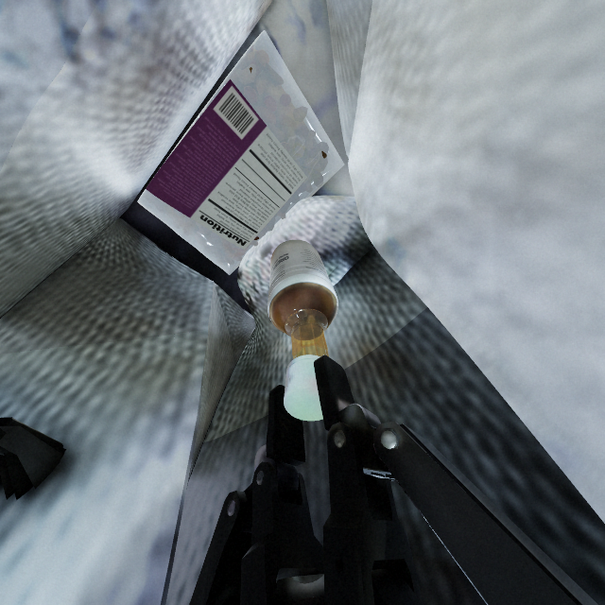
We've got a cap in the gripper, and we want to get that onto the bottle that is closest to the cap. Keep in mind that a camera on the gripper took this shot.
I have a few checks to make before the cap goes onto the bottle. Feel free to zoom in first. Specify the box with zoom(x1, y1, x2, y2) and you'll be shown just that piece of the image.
zoom(260, 330, 360, 430)
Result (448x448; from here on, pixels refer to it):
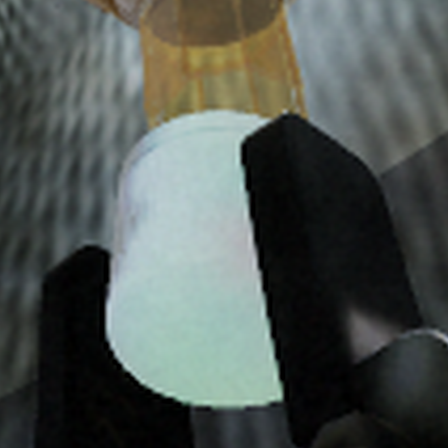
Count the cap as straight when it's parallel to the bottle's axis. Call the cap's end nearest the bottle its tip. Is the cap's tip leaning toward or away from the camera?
It's leaning away from the camera.
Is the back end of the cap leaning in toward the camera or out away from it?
toward
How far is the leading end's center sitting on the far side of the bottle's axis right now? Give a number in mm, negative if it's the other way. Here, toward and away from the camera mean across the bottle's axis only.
4
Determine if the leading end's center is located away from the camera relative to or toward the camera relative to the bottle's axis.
Away
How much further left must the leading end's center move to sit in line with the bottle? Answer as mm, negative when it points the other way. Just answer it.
-2
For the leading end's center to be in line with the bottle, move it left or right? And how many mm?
Right, 2 mm
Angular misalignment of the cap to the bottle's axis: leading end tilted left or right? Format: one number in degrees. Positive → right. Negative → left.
4
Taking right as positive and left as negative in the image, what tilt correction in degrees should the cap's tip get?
-4°
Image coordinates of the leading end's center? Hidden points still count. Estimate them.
(221, 187)
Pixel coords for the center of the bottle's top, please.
(228, 122)
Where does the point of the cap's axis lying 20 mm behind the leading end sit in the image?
(225, 312)
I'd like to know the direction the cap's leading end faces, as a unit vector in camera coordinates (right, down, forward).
[0.00, -0.50, 0.87]
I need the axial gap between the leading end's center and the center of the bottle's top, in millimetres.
8 mm
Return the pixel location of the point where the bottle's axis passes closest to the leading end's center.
(235, 169)
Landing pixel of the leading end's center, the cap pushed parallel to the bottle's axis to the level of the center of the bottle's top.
(215, 140)
